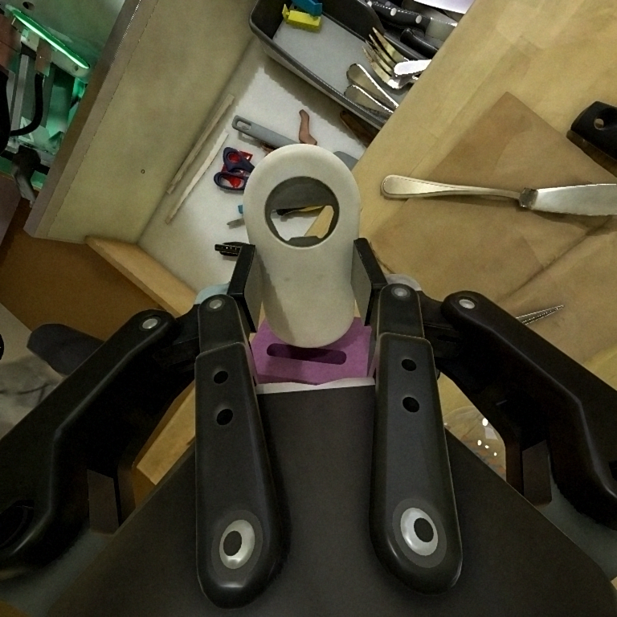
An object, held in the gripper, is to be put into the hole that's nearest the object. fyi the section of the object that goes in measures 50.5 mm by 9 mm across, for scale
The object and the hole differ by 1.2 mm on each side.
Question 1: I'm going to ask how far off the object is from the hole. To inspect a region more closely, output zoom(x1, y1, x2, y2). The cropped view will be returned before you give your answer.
zoom(170, 90, 490, 410)
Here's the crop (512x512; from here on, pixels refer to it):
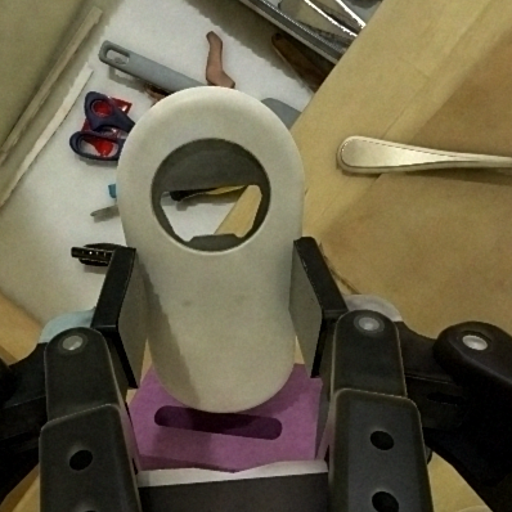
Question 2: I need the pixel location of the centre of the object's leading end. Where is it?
(227, 409)
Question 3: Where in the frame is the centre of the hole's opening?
(216, 421)
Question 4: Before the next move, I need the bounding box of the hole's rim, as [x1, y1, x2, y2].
[155, 406, 282, 439]
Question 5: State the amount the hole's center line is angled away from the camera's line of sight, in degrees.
40.9°
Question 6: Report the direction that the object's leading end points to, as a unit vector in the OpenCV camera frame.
[0.07, 0.80, 0.59]
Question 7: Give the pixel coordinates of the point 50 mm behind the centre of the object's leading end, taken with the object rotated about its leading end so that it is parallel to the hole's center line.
(216, 299)
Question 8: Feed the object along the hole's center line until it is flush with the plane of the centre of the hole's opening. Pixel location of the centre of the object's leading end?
(228, 420)
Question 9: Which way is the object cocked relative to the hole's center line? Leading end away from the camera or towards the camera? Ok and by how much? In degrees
Towards, 2.0°
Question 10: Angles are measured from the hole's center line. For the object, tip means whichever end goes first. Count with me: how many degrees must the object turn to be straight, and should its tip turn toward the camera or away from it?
2.0 degrees, away from the camera.
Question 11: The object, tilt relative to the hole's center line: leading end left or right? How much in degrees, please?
Left, 0.7°
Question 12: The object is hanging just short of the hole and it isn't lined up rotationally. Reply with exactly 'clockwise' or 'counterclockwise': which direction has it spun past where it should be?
counterclockwise
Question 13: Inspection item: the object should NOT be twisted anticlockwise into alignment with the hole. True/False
True
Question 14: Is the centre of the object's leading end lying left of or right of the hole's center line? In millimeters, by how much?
Right, 5.0 mm
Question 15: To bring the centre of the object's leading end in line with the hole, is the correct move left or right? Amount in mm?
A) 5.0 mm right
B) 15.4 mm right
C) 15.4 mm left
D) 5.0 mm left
D
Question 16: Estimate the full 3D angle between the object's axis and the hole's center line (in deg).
2.1°
